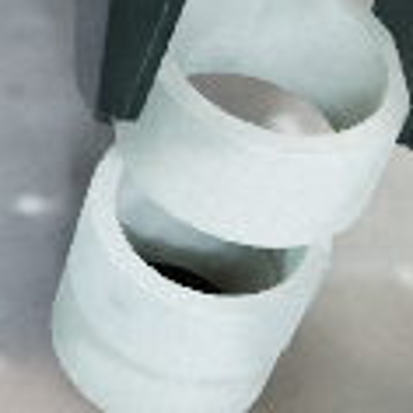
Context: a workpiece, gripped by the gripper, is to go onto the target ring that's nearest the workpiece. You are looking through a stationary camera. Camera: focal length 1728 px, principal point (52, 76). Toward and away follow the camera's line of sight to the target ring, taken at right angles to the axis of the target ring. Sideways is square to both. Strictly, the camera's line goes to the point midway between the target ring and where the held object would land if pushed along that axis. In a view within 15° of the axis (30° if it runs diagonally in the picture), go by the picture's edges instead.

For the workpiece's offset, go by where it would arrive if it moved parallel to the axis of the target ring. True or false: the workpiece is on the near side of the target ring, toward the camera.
True
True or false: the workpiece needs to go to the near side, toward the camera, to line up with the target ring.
False
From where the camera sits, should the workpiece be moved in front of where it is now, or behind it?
behind
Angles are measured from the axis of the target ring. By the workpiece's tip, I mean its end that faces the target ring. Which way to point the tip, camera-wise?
Away from the camera.
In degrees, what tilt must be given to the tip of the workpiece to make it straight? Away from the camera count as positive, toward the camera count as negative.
+4°
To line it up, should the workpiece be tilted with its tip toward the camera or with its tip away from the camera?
Tilt it 4° with its tip away from the camera.
